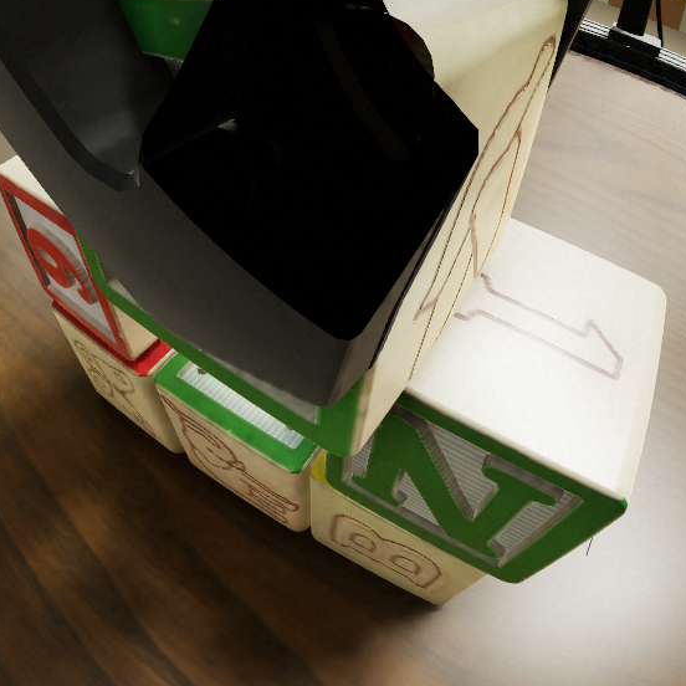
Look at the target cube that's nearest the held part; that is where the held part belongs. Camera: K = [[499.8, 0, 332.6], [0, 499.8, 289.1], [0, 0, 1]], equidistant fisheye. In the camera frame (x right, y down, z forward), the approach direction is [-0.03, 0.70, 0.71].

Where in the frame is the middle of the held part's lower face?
(306, 271)
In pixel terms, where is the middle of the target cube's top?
(273, 359)
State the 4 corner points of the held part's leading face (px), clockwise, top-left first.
(98, 295), (283, 163), (496, 252), (349, 468)
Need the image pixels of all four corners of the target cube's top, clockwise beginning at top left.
(145, 378), (257, 270), (398, 337), (298, 479)
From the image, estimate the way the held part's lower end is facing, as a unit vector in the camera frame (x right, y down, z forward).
[-0.04, 0.70, 0.71]
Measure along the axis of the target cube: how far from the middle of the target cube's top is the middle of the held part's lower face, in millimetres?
31.4 mm
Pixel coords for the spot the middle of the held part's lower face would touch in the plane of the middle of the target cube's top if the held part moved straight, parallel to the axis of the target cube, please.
(308, 427)
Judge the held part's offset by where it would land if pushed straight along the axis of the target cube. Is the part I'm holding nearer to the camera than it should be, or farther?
It's nearer than it should be.
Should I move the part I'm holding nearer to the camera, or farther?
I should move it farther.
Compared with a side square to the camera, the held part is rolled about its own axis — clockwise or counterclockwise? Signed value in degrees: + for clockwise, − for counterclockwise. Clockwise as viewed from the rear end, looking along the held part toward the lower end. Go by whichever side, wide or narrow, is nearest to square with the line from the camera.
36
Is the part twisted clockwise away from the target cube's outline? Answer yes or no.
Yes
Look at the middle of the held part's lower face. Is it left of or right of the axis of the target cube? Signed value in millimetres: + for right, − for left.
4.6
